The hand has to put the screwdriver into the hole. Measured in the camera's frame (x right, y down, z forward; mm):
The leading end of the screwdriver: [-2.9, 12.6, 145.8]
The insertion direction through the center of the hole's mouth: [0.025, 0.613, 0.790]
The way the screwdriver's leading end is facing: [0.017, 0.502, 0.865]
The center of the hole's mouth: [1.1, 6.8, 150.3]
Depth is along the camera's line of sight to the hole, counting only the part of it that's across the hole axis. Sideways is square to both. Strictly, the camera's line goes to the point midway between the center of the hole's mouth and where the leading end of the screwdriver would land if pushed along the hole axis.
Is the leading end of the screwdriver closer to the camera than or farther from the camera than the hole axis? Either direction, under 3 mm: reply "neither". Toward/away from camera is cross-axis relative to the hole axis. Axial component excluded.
Closer
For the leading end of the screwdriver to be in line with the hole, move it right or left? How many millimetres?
Right, 4.4 mm
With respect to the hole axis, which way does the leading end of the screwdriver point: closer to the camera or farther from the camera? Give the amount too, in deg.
Farther, 8°
